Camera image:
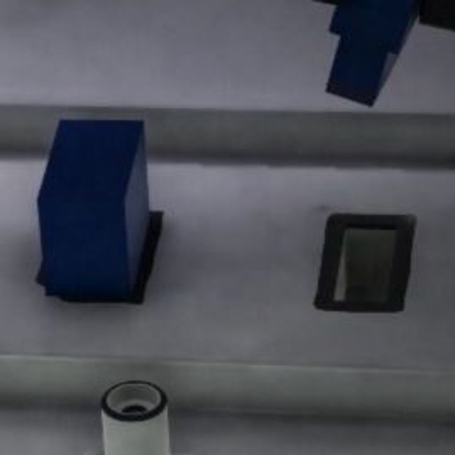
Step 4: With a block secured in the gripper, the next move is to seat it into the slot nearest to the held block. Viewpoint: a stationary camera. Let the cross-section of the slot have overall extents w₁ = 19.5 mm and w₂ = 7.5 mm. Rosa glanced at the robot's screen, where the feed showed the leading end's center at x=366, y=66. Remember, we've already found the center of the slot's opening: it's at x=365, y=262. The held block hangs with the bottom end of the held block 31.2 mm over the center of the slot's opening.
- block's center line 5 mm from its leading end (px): x=375, y=35
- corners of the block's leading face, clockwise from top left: x=360, y=27, x=406, y=42, x=372, y=107, x=324, y=91
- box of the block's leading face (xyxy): [324, 27, 406, 107]
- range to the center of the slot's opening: 44.0 cm
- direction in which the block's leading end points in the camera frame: [-0.15, 0.78, 0.61]
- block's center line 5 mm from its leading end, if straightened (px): x=365, y=33
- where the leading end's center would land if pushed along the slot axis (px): x=369, y=262
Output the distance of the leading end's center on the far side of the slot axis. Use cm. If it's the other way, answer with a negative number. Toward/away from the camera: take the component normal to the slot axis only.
-0.02
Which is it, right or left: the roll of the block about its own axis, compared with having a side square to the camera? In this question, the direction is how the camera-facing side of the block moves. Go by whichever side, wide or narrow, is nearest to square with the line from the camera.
left
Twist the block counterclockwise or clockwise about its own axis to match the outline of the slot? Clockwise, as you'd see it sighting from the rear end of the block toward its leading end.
counterclockwise
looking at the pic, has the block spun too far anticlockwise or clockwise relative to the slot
clockwise
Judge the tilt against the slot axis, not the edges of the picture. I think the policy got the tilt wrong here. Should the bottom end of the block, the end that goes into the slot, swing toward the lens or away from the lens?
toward
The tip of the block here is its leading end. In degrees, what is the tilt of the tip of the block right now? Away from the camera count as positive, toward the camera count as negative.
+2.2°
